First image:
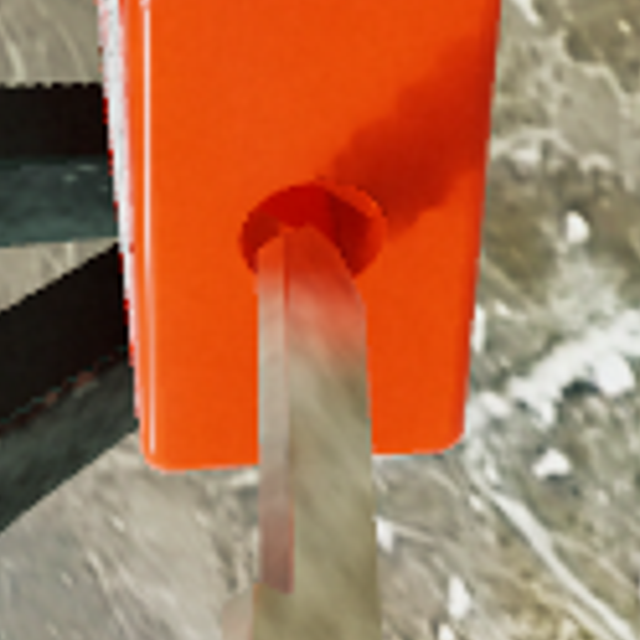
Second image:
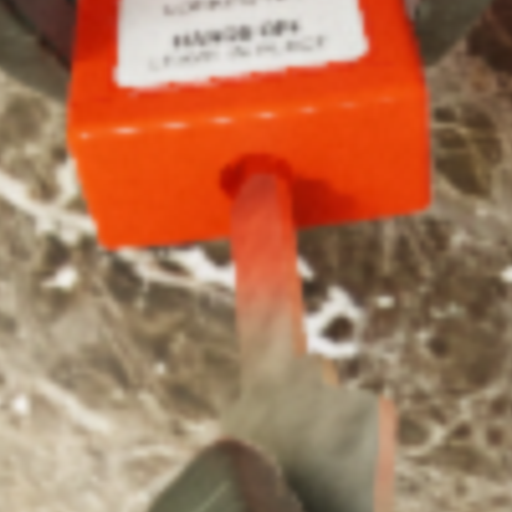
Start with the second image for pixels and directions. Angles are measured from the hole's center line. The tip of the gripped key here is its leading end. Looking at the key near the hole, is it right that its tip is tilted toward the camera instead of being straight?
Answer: No
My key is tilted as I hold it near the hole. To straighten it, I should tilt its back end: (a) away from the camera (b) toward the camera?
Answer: a
